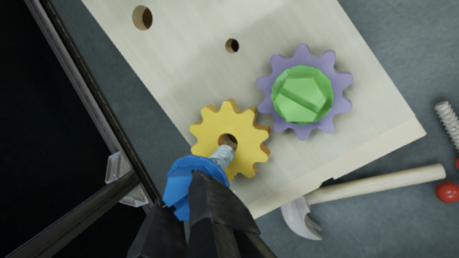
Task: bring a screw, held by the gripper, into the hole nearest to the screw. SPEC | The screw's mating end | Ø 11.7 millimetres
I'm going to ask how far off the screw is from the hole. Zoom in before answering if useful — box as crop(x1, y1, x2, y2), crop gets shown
crop(190, 110, 290, 210)
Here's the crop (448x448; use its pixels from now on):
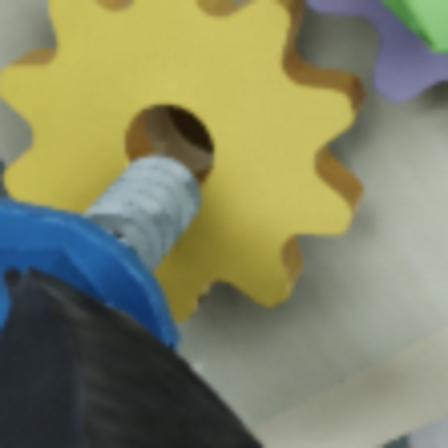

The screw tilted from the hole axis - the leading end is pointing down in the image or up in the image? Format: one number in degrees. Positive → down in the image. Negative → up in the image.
-1

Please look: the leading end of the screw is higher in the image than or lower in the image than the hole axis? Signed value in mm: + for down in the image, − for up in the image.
5

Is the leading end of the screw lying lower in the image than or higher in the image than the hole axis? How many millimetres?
lower, 5 mm

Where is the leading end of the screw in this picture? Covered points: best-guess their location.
(167, 189)

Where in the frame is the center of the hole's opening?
(168, 149)

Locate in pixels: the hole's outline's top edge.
(168, 104)

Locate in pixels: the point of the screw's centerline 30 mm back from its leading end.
(88, 284)

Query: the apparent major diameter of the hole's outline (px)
95 px

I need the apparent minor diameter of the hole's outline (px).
83 px

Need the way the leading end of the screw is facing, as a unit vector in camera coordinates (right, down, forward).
[0.31, -0.31, 0.90]

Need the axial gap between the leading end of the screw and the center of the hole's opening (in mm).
3 mm

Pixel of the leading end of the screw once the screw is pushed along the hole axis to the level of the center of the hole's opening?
(173, 182)

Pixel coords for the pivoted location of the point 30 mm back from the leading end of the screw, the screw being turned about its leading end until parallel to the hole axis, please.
(89, 282)
